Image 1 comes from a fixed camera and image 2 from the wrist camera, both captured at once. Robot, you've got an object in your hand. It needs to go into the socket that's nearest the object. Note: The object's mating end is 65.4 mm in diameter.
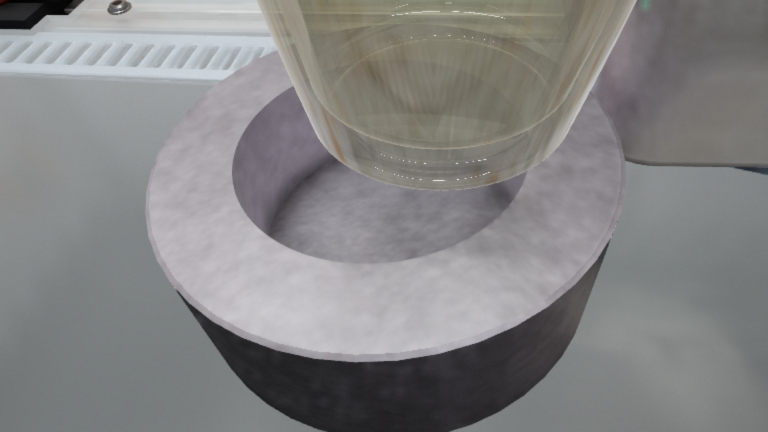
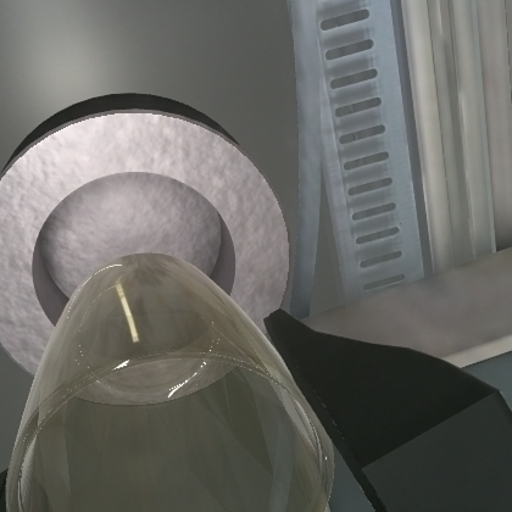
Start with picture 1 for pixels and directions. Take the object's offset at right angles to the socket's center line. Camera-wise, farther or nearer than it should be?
Nearer
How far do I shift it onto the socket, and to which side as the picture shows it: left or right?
14.2 mm to the left
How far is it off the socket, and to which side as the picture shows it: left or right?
14.2 mm to the right
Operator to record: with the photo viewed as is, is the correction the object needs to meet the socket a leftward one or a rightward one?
Leftward
